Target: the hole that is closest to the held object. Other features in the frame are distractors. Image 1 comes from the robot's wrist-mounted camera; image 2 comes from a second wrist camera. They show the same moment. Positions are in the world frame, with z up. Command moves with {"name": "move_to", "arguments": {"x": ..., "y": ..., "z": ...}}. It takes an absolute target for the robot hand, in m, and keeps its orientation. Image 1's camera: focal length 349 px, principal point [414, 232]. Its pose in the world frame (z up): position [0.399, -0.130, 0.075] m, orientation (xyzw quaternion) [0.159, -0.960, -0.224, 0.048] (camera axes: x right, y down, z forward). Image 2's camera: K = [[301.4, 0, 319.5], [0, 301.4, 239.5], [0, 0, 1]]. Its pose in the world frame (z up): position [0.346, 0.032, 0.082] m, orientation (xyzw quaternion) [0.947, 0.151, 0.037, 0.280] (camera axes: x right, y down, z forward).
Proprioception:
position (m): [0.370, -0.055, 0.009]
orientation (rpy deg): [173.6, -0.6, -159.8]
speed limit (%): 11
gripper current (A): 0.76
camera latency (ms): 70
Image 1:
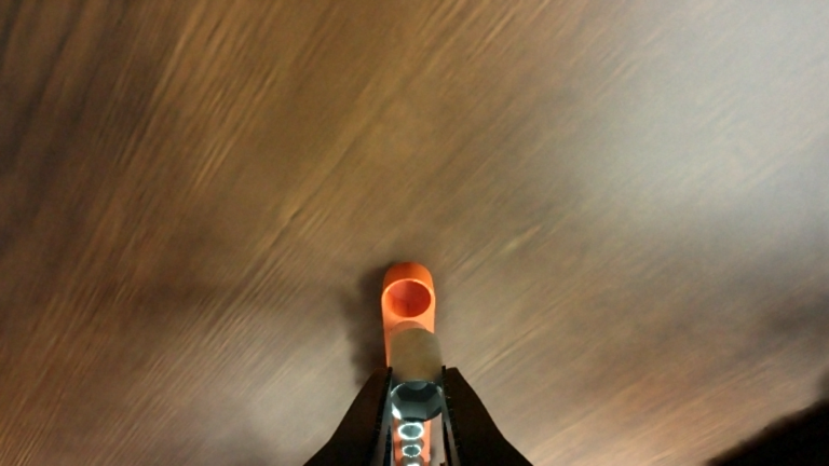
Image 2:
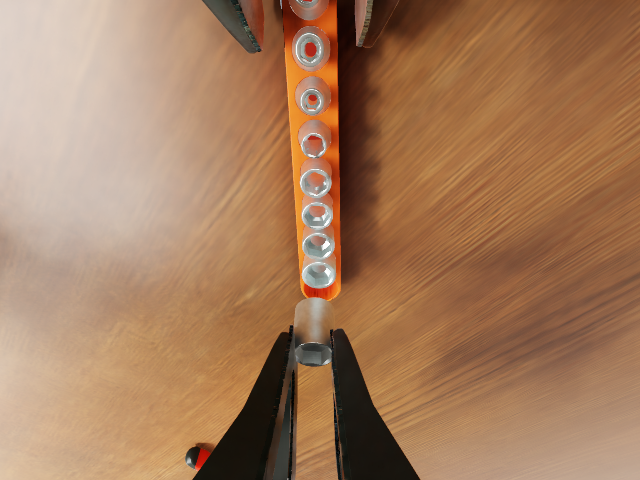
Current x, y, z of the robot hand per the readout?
[0.370, -0.055, 0.009]

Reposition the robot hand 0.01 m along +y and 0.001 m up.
{"name": "move_to", "arguments": {"x": 0.370, "y": -0.045, "z": 0.010}}

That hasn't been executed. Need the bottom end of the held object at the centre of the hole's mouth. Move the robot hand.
{"name": "move_to", "arguments": {"x": 0.374, "y": -0.059, "z": -0.009}}
